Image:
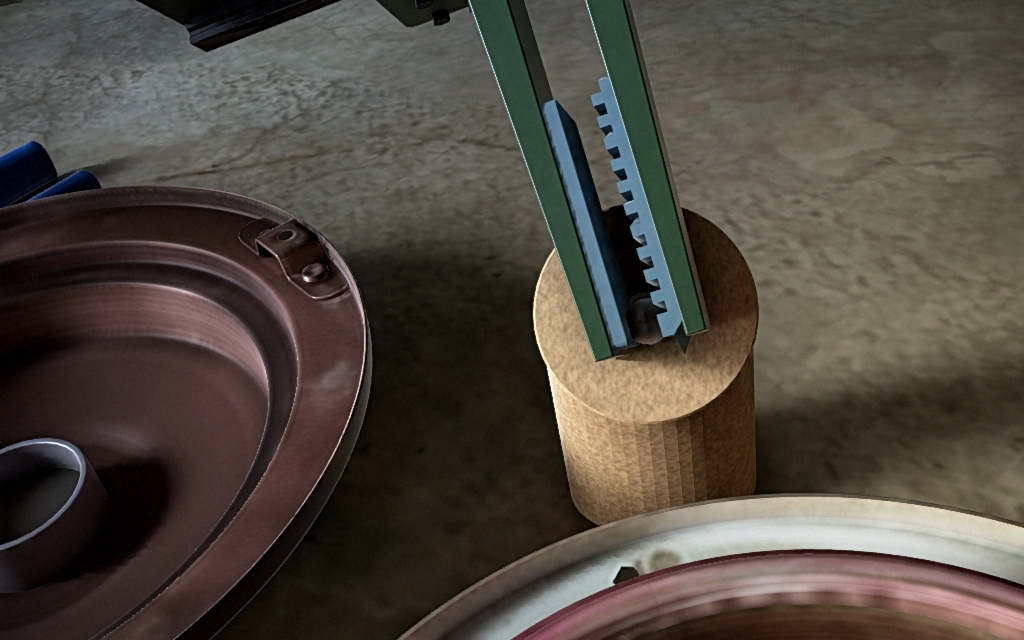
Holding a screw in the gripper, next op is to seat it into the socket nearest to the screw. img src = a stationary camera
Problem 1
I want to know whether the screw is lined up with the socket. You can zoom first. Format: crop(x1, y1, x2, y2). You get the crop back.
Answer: crop(600, 260, 730, 390)
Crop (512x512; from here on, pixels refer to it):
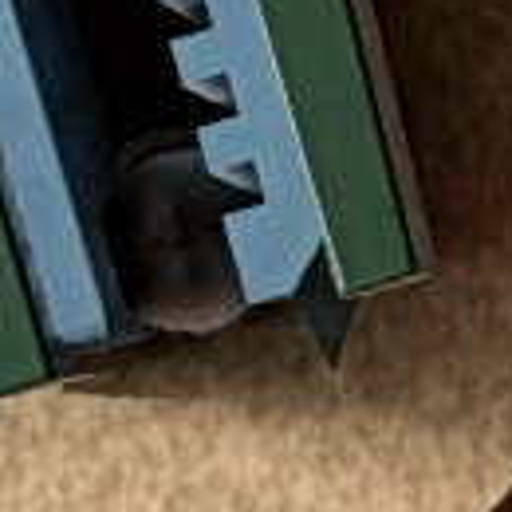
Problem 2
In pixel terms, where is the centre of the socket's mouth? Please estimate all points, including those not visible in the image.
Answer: (175, 202)
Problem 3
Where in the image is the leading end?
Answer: (203, 288)
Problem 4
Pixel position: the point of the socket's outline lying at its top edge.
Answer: (174, 125)
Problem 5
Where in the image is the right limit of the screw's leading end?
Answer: (251, 287)
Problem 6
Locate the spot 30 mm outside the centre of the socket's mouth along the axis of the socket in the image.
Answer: (168, 126)
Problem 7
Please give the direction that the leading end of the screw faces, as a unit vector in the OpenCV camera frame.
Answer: [0.18, 0.17, 0.97]
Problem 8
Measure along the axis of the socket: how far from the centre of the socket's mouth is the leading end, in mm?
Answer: Can't tell exactly from nearly end-on: probably 0 to 16 mm. A look from the side would help.
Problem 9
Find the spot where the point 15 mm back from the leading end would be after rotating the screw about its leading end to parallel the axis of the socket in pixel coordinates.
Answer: (202, 259)
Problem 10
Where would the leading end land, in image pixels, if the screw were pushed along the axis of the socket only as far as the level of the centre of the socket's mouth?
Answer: (203, 293)
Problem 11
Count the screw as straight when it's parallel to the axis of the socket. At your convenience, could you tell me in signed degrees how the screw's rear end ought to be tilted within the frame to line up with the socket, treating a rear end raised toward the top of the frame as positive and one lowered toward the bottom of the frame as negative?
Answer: -4°
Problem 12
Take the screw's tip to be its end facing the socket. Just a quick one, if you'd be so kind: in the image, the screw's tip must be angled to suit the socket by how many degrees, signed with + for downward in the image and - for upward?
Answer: -4°
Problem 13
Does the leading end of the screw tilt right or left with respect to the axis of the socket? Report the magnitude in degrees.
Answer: right, 3°
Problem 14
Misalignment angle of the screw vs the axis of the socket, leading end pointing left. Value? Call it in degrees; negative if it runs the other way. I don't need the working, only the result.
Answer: -3
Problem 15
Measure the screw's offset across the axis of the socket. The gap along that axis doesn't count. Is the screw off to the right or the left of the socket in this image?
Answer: The right
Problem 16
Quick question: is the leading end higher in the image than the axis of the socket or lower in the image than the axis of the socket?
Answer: lower
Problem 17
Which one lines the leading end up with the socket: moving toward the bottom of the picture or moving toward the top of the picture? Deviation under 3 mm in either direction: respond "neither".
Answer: up
